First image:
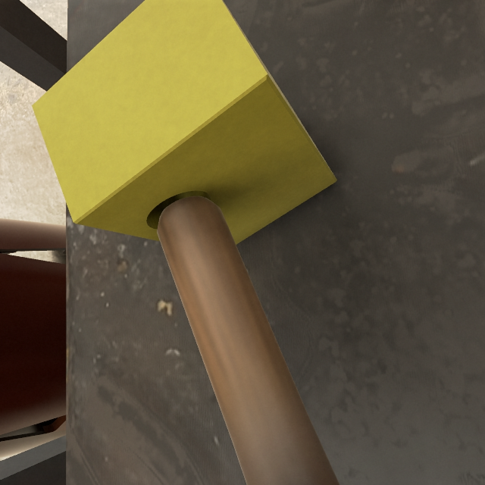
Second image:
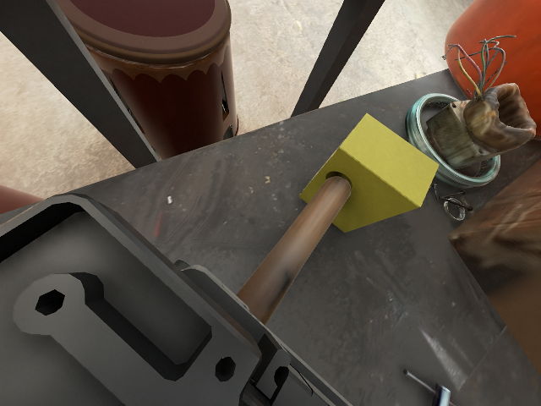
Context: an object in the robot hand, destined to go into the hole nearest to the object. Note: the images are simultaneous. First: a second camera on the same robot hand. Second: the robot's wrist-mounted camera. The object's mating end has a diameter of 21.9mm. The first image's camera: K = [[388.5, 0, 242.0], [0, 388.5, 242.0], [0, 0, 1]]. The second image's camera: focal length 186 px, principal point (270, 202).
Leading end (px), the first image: (185, 210)

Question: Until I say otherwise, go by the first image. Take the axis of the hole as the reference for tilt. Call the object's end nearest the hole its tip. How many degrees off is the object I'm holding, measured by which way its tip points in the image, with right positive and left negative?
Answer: 3°
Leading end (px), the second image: (340, 184)
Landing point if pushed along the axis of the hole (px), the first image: (183, 207)
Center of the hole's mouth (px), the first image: (179, 211)
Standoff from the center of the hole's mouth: 1.2 mm
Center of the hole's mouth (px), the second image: (338, 182)

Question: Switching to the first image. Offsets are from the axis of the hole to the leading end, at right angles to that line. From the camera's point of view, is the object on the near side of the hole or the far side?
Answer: The near side.

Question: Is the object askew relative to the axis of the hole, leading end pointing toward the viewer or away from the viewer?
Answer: Away

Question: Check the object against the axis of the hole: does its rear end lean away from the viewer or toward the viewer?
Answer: Toward
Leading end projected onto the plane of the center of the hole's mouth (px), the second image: (340, 183)
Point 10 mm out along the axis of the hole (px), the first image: (191, 236)
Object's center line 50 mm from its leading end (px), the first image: (241, 355)
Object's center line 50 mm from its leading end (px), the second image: (307, 229)
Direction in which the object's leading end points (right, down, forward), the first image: [-0.37, -0.85, 0.37]
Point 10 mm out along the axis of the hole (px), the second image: (332, 190)
